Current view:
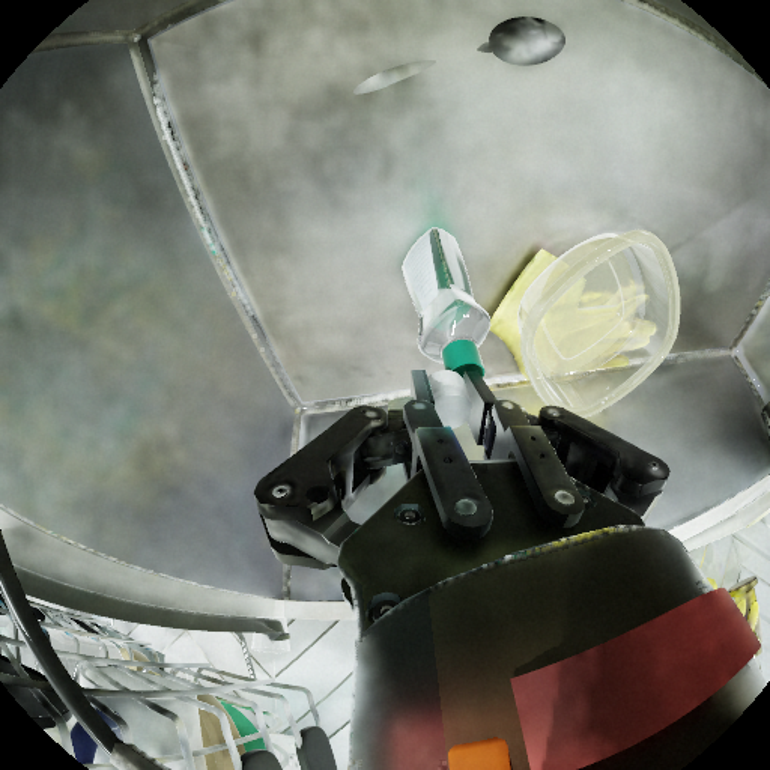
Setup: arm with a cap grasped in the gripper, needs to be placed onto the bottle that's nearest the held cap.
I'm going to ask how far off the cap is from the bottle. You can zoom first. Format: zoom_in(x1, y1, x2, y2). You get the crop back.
zoom_in(350, 330, 510, 490)
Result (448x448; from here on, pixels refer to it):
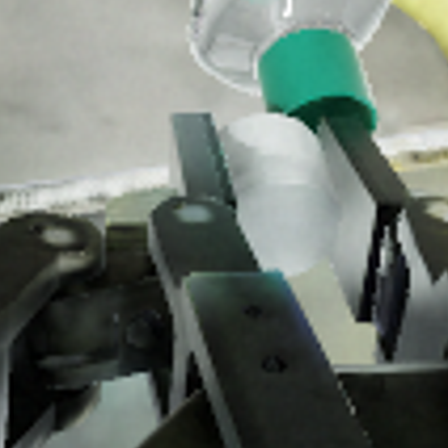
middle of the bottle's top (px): (325, 128)
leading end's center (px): (259, 164)
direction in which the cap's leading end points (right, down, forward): [-0.03, -0.63, 0.78]
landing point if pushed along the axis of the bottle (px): (255, 143)
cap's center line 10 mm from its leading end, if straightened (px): (269, 209)
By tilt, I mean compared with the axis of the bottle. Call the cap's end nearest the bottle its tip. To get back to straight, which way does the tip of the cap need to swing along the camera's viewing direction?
Toward the camera
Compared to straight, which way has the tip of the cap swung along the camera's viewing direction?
Away from the camera
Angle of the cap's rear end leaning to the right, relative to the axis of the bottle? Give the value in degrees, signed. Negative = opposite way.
+2
